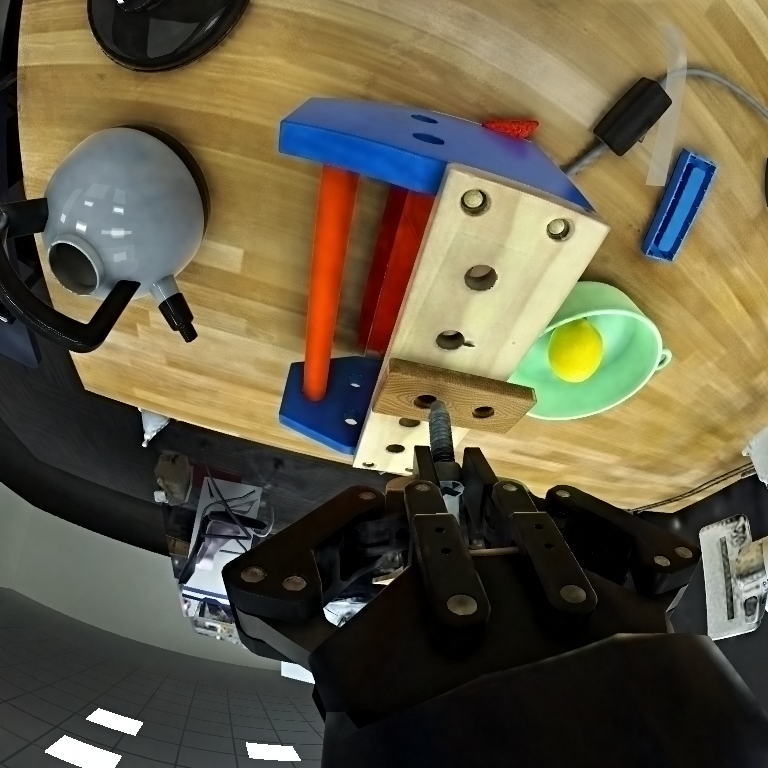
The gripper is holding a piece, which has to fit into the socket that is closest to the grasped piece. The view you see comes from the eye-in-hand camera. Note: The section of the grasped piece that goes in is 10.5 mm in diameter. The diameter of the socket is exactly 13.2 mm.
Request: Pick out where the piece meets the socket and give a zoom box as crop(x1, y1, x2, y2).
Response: crop(390, 360, 520, 490)
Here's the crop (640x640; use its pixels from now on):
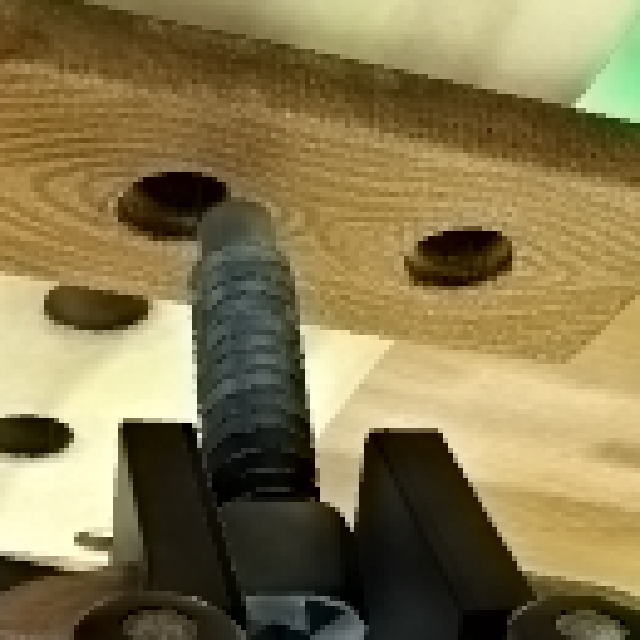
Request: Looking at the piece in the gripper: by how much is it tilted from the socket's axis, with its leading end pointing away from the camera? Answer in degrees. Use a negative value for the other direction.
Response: 10
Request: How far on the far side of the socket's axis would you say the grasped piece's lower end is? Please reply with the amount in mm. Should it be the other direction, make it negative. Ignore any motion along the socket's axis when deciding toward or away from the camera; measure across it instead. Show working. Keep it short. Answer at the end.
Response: Leading end at (236, 223), socket at (177, 208)
Gap along the axis ≈ 6.3 mm
Pushed straight in, it lands at (233, 175)
Its miss has a component of 30.5 px toward the camera
Scale that way ≈ 5.06 px/mm
Offset = 30.5 / 5.06 = 6.0 mm
So: -6.0
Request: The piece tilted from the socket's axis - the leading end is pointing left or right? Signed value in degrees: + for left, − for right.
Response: 2
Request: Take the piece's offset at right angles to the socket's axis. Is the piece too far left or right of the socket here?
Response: right
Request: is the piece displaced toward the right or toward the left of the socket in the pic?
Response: toward the right
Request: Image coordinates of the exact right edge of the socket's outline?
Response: (236, 206)
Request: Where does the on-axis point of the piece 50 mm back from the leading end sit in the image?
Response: (271, 622)
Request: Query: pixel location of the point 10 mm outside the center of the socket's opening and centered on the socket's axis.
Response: (179, 283)
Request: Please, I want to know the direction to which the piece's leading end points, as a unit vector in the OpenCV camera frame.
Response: [0.03, -0.69, 0.73]
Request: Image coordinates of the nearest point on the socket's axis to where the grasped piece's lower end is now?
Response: (178, 255)
